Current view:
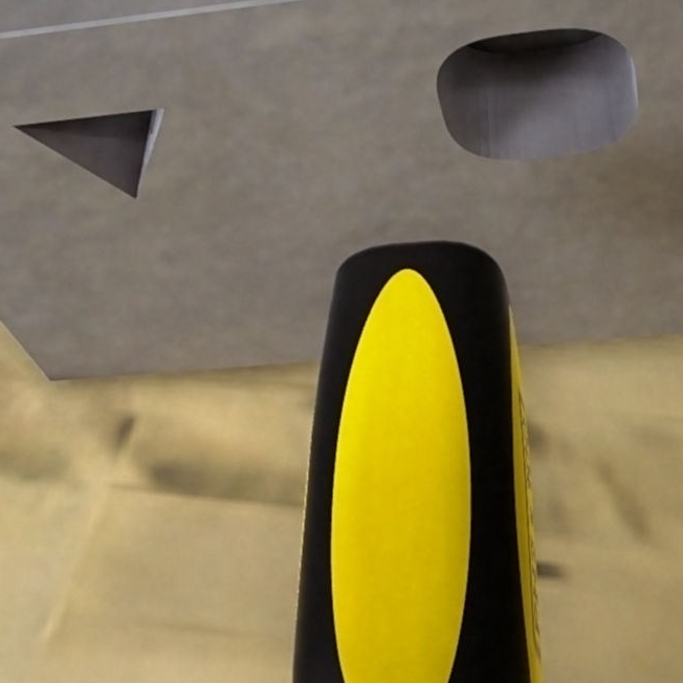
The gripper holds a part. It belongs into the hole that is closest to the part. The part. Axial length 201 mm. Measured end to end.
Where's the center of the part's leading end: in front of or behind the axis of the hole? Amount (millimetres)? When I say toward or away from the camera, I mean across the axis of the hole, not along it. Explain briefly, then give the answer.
Leading end at (423, 269), hole at (537, 98)
Gap along the axis ≈ 25.7 mm
Pushed straight in, it lands at (423, 121)
Its miss has a component of 19.8 px away from the viewer
Scale that way ≈ 4.38 px/mm
Offset = 19.8 / 4.38 = 4.5 mm
Answer: Behind, 4.5 mm
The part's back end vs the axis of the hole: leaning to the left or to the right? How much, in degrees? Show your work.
Leading end at (423, 269)
50 mm back along its center line: (419, 669)
If it were straight, that would be at (422, 661)
The difference has a component of 4.6 px to the left
At about 9.13 px/mm, that's 4.6 / 9.13 = 0.5 mm
Its back end leans asin(0.5 / 50) = 1° that way, so its leading end points to the right
Answer: Left, 1°
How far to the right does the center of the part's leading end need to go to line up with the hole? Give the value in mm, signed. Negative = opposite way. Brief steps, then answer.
Leading end at (423, 269), hole at (537, 98)
Gap along the axis ≈ 25.7 mm
Pushed straight in, it lands at (423, 121)
Its miss has a component of 114.6 px to the left
Scale that way ≈ 6.86 px/mm
Offset = 114.6 / 6.86 = 16.7 mm
Answer: 16.7
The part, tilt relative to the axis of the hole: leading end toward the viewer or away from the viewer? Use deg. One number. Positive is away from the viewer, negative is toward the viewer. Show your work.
Leading end at (423, 269)
50 mm back along its center line: (419, 669)
If it were straight, that would be at (422, 661)
The difference has a component of 8.8 px away from the viewer
At about 2.88 px/mm, that's 8.8 / 2.88 = 3.1 mm
Its back end leans asin(3.1 / 50) = 4° that way, so its leading end points toward the viewer
Answer: -4
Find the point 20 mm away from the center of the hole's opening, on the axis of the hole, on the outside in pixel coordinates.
(546, 211)
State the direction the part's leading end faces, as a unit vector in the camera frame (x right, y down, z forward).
[0.04, -0.79, 0.61]
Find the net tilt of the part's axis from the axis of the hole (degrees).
4°
